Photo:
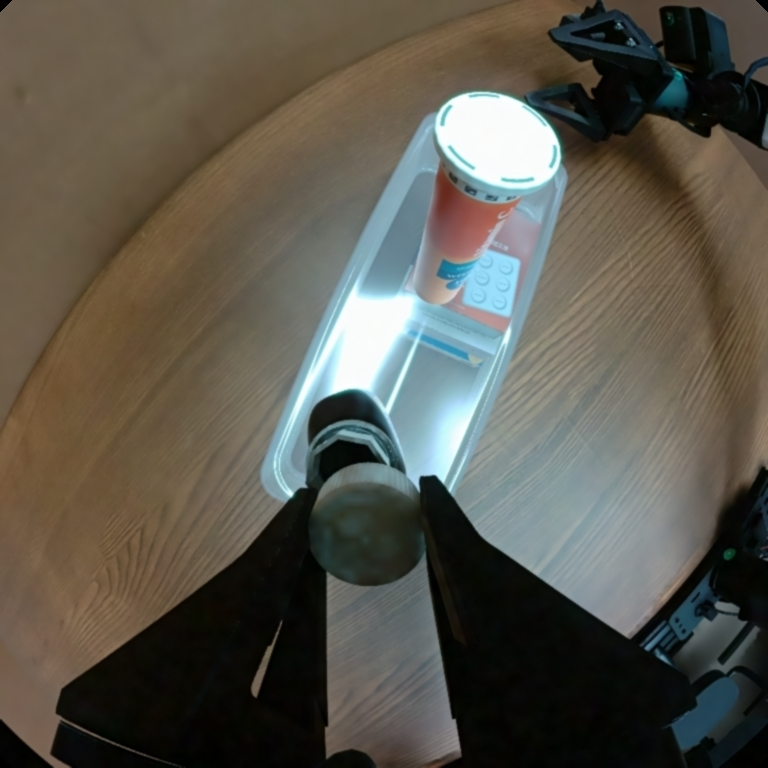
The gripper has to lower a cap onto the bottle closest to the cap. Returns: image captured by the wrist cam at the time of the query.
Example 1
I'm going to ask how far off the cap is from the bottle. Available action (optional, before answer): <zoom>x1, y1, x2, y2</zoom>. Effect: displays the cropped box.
<zoom>240, 400, 490, 650</zoom>
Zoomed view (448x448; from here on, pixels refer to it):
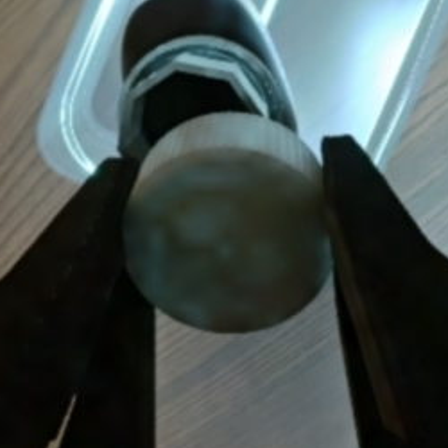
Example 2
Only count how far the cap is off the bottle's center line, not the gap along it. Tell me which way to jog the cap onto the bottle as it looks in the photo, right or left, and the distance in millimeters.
Left, 9.0 millimeters
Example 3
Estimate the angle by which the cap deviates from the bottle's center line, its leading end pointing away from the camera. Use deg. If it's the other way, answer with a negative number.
-6
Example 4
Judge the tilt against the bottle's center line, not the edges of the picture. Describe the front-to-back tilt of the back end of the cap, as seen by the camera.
Leaning away from the camera
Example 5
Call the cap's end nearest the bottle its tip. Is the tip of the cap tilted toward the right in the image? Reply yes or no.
no
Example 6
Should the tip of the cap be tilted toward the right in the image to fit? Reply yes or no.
yes
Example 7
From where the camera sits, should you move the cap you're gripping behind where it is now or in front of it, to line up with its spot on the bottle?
In front
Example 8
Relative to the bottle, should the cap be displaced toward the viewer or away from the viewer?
Toward the viewer
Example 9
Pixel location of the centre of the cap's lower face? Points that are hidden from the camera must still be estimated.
(232,203)
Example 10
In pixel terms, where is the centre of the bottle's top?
(191,136)
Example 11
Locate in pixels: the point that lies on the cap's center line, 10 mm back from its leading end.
(229,231)
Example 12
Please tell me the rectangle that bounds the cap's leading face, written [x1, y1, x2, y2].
[136, 112, 328, 284]
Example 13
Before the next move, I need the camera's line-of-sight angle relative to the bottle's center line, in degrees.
14
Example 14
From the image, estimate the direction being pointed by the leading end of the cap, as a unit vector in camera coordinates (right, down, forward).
[0.01, -0.07, 1.00]
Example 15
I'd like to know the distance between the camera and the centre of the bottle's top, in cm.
10.5 cm
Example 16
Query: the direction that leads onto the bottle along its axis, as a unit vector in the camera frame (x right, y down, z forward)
[0.01, 0.03, 1.00]
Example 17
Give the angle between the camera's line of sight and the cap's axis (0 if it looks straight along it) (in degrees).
24
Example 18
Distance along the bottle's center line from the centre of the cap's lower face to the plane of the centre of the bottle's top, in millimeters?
Hard to tell when looking along the axis: probably 0 to 7 mm. A side view would settle it.
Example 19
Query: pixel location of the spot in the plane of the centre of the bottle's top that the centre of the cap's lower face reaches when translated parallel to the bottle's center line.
(233,195)
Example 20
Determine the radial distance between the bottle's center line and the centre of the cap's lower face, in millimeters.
11.7
